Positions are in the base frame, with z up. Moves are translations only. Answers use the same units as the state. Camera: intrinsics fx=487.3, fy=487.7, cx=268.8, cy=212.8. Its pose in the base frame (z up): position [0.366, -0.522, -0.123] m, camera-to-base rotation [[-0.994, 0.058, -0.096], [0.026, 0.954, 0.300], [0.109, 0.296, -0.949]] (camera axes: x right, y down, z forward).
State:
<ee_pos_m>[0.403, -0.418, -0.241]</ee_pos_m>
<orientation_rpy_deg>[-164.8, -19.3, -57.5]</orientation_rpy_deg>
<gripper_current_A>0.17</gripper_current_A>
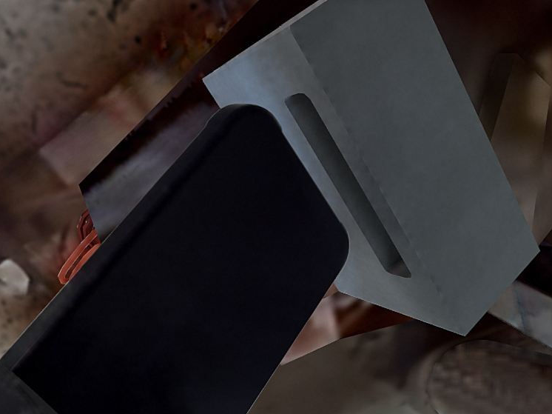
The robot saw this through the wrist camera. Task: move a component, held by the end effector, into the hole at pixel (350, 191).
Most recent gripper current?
0.17 A

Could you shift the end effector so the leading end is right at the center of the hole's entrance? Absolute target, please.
[0.384, -0.409, -0.250]

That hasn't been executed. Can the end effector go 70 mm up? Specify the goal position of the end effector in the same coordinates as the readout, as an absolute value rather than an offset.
[0.403, -0.418, -0.171]
